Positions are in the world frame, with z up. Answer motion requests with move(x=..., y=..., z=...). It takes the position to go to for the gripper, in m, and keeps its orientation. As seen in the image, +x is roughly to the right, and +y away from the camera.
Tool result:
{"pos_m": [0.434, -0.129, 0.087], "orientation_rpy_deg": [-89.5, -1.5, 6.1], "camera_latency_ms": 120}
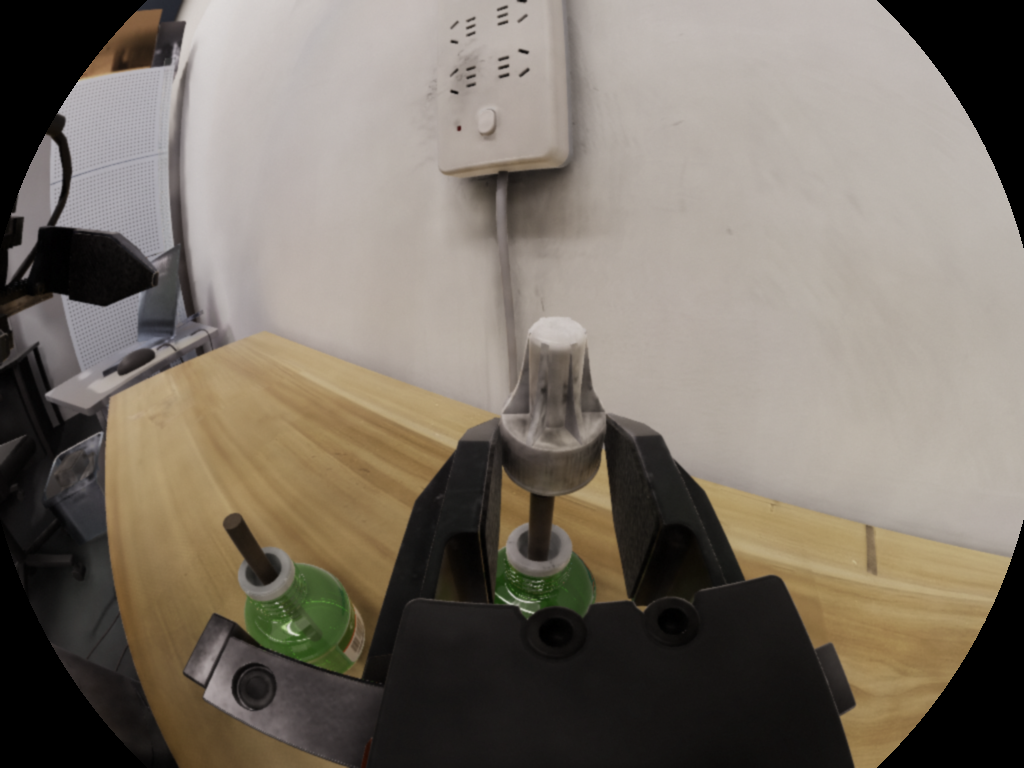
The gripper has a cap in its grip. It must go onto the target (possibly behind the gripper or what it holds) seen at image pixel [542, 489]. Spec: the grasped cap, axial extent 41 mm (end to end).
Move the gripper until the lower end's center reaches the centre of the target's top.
move(x=0.433, y=-0.137, z=0.081)
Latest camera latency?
120 ms
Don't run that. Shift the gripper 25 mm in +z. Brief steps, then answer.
Now at [0.434, -0.129, 0.087]
Move by [0.000, 0.000, 0.025]
x: 0.434 + 0.000 = 0.434
y: -0.129 + 0.000 = -0.129
z: 0.087 + 0.025 = 0.112
Answer: move(x=0.434, y=-0.129, z=0.112)
